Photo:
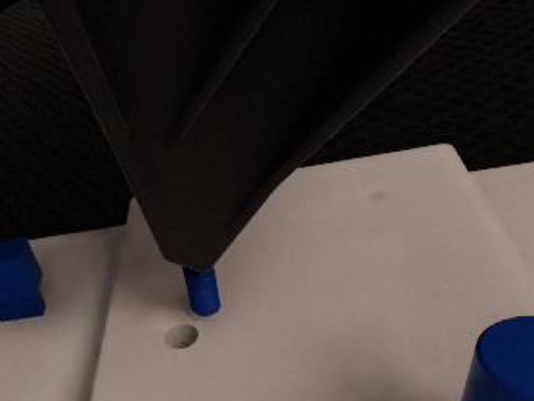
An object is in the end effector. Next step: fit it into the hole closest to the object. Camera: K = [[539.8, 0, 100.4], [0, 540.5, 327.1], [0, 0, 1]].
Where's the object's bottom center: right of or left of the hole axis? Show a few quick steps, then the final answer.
Bottom at x=206, y=307, hole at x=181, y=335
Gap along the axis ≈ 1.6 mm
Pushed straight in, it lands at x=206, y=311
Its miss has a component of 30.7 px right
Scale that way ≈ 3.71 px/mm
Offset = 30.7 / 3.71 = 8.3 mm
=> Right

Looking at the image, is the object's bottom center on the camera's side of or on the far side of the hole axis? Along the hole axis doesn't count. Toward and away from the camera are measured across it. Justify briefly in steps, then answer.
Bottom at x=206, y=307, hole at x=181, y=335
Gap along the axis ≈ 1.6 mm
Pushed straight in, it lands at x=206, y=311
Its miss has a component of 18.2 px away from the camera
Scale that way ≈ 2.55 px/mm
Offset = 18.2 / 2.55 = 7.1 mm
=> Far side

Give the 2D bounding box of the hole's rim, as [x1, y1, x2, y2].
[164, 324, 197, 348]

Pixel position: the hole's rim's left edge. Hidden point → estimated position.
x=164, y=339

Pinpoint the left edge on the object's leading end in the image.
x=191, y=310

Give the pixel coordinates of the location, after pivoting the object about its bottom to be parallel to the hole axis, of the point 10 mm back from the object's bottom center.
x=200, y=279
